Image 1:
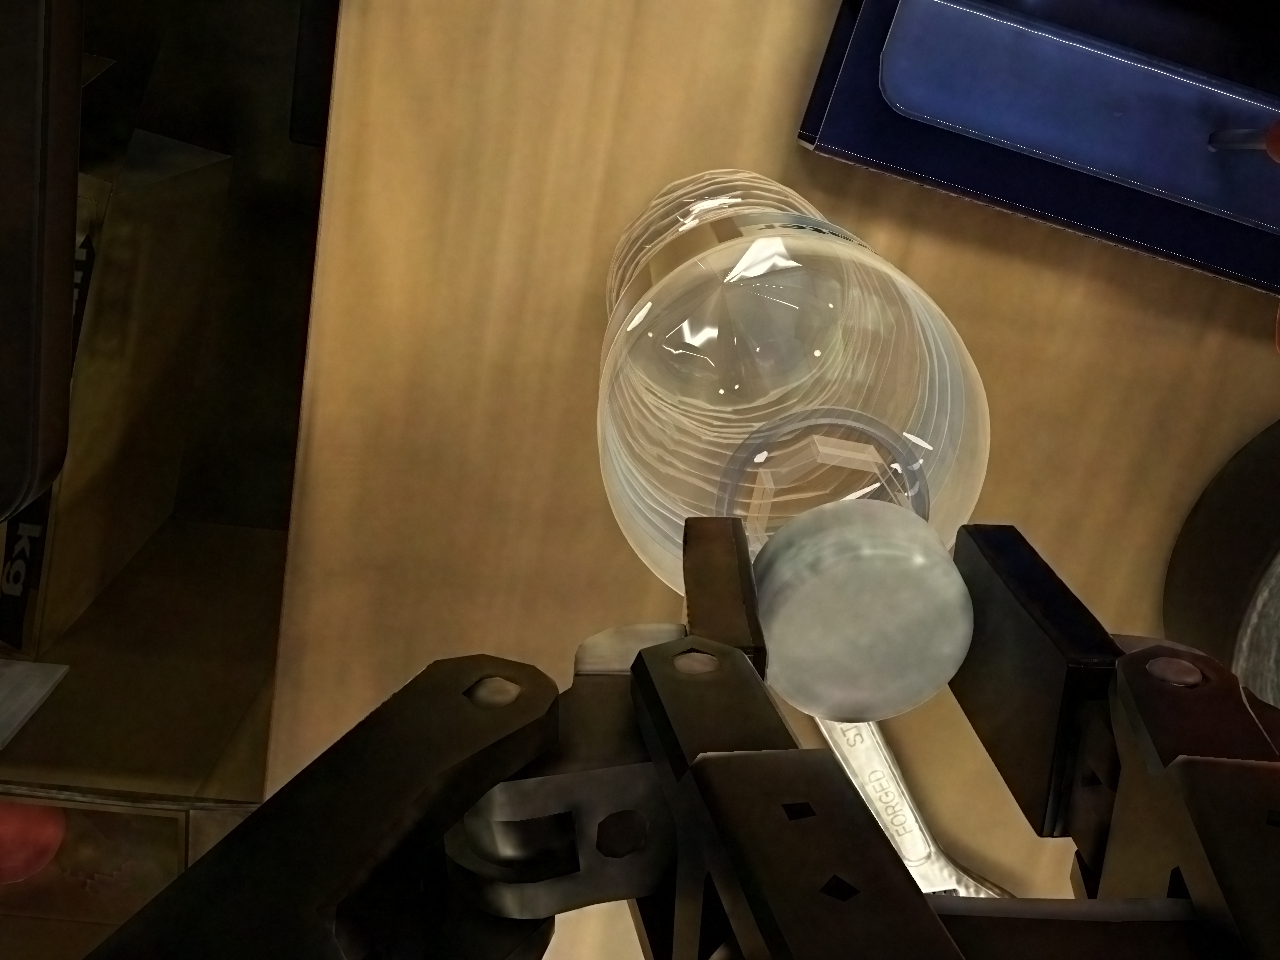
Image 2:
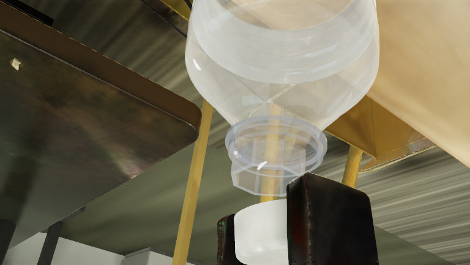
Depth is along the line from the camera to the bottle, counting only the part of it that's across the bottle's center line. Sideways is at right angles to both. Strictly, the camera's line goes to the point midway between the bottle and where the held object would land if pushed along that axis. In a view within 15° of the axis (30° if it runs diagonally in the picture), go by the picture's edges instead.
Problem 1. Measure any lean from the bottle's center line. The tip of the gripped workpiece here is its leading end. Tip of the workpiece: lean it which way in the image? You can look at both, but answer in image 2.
Right

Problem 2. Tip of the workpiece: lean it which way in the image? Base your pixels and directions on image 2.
Right

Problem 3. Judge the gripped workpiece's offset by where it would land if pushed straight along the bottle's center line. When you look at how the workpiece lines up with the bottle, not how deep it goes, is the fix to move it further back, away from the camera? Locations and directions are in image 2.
No

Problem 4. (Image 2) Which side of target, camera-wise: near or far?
Far.

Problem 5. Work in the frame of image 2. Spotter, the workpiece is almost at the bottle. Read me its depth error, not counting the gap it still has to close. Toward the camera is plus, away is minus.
-1.6 mm

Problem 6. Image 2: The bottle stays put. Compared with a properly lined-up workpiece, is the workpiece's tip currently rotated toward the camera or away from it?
The tip is rotated 4° toward the camera.

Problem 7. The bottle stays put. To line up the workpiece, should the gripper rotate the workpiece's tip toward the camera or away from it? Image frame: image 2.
Rotate the tip 4° away from the camera.

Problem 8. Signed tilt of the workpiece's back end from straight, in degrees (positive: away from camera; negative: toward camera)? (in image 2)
+4°

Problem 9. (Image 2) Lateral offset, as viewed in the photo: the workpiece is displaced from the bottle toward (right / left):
Right
